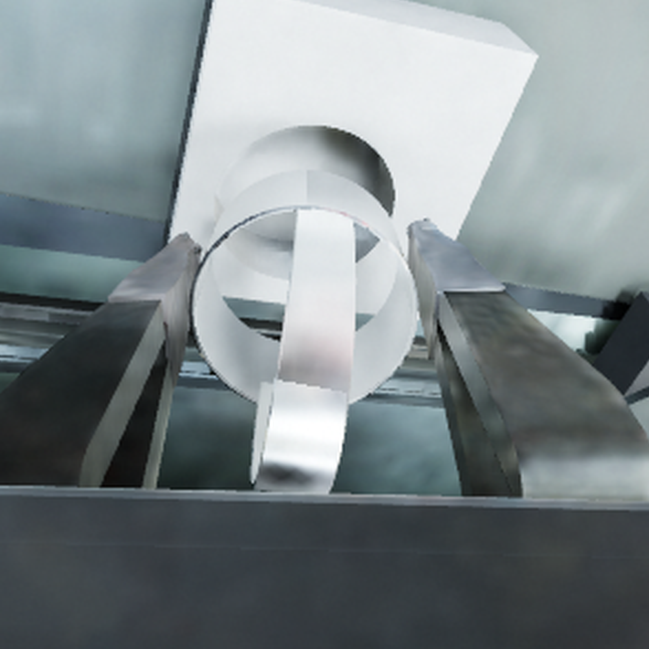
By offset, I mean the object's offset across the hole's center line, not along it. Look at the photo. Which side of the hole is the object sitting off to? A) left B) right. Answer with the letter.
A

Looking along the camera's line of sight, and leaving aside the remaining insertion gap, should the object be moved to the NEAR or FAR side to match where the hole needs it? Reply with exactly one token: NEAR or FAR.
FAR

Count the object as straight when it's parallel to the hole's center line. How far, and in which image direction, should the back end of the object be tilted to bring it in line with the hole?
5° to the right

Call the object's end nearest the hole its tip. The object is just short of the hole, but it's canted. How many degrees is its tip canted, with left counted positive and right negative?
-5°

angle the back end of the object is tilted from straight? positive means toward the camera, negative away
+16°
